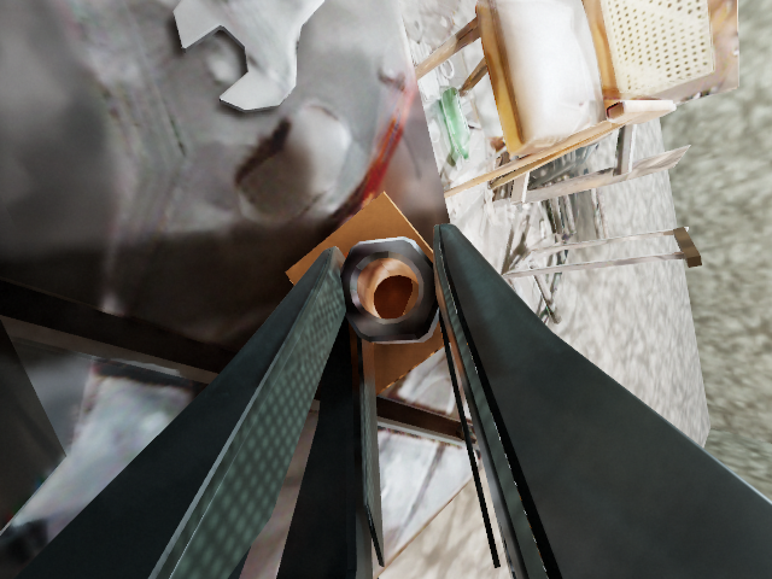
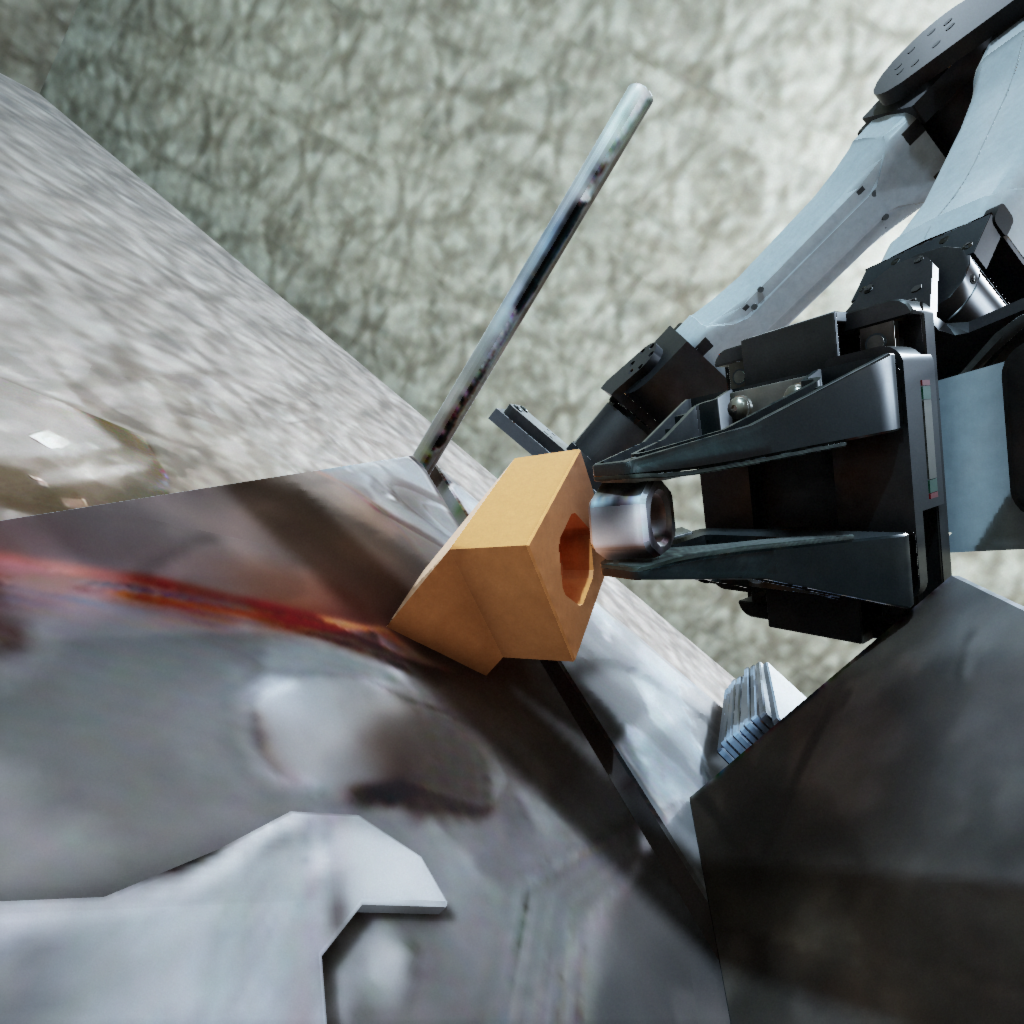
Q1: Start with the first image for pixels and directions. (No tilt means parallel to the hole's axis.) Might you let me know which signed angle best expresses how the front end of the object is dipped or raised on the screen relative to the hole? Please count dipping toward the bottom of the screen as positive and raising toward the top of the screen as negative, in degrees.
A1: +7°
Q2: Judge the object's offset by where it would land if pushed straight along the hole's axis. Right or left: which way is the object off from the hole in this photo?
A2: It's off to the right.
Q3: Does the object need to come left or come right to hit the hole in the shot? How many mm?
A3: Left, 9.9 mm
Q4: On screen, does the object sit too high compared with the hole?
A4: No
